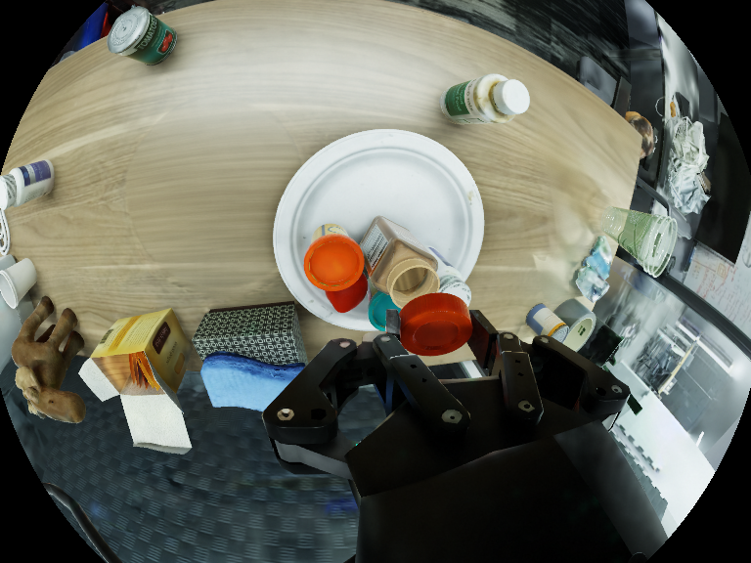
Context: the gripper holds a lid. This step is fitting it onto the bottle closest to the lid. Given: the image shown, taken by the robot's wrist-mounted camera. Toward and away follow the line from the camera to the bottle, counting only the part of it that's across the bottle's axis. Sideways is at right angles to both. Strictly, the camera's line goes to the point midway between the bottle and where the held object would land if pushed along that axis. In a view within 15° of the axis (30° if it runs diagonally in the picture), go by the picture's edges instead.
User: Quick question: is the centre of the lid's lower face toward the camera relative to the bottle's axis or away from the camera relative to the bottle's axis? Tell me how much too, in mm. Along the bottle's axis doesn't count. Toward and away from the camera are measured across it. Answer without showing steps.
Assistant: away, 2.2 mm

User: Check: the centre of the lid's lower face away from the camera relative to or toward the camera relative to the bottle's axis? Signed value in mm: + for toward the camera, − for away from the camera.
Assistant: -2.2

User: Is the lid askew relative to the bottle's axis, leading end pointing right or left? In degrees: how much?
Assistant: right, 16.7°

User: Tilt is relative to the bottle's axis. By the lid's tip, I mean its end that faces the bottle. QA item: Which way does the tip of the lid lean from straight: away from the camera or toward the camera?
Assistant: The tip leans 4.0° toward the camera.

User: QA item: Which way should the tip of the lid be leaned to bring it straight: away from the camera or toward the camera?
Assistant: The tip should be leaned 4.0° away from the camera.

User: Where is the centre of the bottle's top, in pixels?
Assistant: x=415, y=288

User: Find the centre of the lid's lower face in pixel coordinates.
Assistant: x=433, y=318

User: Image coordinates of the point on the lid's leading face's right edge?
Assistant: x=467, y=305

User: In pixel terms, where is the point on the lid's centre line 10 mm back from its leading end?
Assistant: x=435, y=330

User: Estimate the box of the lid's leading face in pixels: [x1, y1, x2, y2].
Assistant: [397, 292, 468, 339]

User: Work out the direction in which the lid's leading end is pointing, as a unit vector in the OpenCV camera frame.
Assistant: [0.01, -0.65, 0.76]

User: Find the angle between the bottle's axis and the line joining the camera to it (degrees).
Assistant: 36.2°

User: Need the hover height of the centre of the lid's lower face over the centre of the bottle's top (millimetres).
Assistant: 32.8 mm

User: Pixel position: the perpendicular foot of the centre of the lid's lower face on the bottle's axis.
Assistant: x=433, y=315

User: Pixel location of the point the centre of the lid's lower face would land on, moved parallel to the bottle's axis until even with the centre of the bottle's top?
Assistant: x=416, y=291
